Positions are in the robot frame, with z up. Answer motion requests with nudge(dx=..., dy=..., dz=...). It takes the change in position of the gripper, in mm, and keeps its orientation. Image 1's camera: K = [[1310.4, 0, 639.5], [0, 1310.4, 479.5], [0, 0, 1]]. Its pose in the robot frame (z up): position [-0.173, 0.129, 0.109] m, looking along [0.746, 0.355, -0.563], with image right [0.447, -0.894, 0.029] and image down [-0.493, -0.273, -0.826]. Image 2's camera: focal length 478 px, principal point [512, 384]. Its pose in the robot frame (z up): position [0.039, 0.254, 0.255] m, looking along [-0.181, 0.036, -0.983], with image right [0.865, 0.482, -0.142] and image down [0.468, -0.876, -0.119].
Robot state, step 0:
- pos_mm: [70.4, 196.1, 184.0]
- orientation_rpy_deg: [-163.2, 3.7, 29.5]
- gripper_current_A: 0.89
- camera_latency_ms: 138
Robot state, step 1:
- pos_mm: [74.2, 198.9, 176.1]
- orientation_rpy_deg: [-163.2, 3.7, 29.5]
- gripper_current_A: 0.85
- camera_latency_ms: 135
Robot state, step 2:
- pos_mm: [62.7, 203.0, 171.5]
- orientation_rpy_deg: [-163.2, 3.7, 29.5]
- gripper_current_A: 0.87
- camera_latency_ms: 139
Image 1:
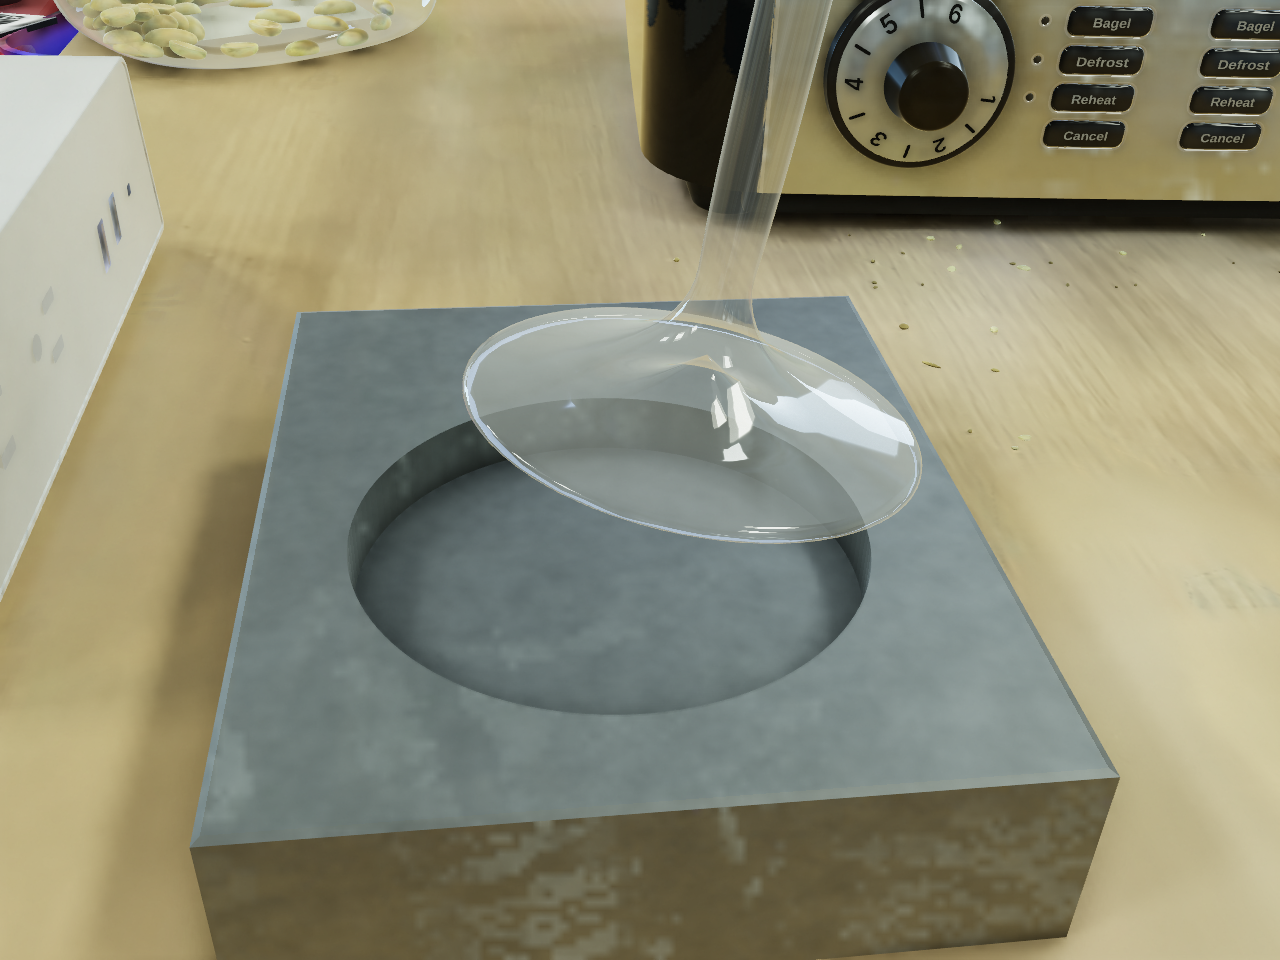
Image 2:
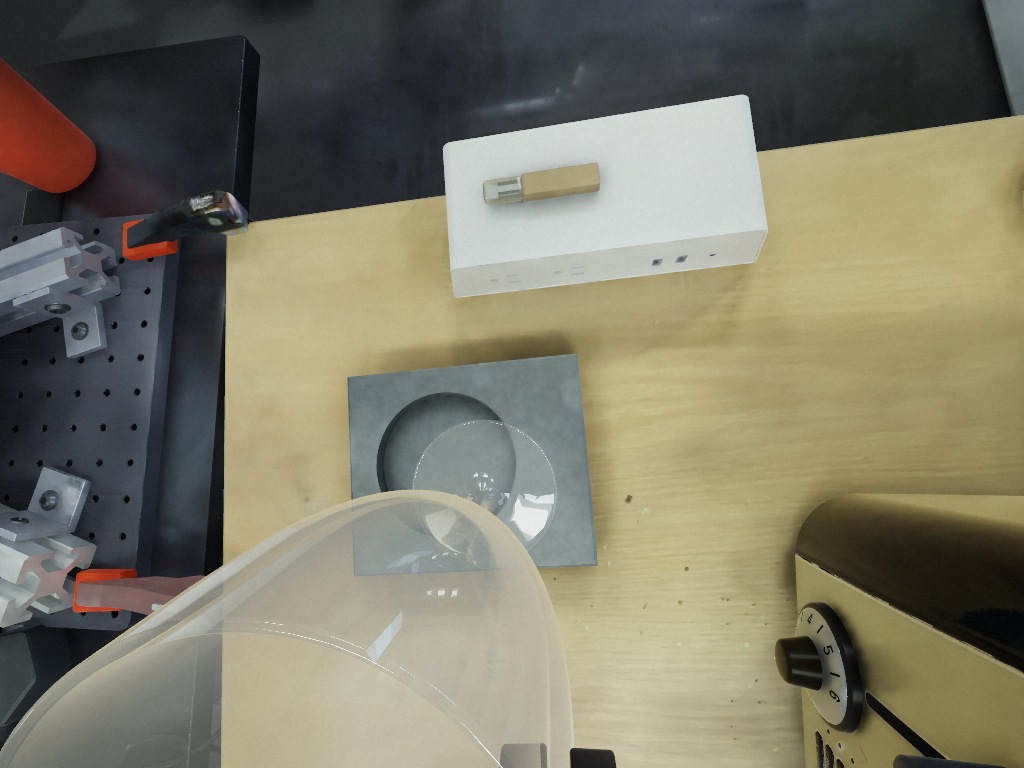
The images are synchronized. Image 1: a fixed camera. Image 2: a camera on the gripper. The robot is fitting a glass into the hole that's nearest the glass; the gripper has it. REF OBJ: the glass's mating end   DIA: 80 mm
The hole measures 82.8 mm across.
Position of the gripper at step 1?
[74.2, 198.9, 176.1]
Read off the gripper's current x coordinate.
62.7 mm
